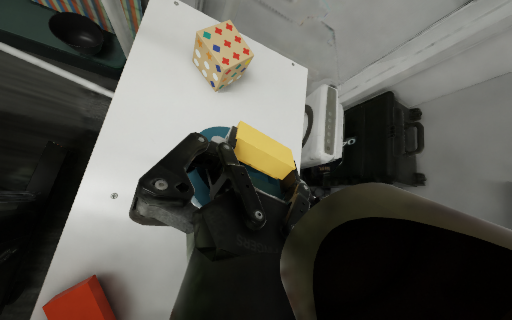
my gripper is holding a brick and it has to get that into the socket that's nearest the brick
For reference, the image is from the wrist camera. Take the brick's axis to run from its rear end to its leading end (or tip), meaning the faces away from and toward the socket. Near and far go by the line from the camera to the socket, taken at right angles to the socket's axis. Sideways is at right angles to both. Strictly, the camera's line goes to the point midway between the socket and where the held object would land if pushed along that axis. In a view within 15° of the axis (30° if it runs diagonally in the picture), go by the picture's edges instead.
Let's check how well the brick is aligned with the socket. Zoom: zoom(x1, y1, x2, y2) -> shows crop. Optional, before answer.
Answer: zoom(180, 110, 280, 210)
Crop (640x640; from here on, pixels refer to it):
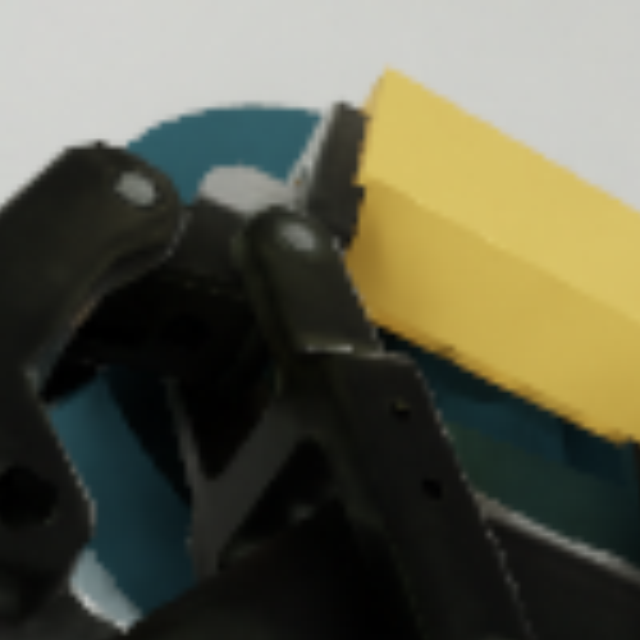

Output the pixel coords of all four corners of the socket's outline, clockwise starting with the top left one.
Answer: (280, 215), (599, 354), (627, 489), (263, 350)

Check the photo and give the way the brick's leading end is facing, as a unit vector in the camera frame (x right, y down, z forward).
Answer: [-0.53, 0.65, 0.54]

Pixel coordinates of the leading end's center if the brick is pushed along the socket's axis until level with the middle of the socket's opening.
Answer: (456, 347)

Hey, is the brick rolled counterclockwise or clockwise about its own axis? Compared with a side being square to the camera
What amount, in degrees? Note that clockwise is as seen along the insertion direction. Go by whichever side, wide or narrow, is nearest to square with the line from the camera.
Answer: 21 degrees counterclockwise

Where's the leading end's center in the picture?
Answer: (477, 321)

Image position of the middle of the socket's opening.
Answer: (454, 352)

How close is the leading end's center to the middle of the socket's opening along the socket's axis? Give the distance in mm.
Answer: 6.7 mm

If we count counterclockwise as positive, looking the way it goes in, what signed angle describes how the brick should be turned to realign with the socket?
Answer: 6°

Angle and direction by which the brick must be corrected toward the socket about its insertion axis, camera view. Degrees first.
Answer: 6° counterclockwise

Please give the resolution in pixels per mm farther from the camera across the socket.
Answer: 3.4

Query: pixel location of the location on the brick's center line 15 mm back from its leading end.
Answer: (528, 258)
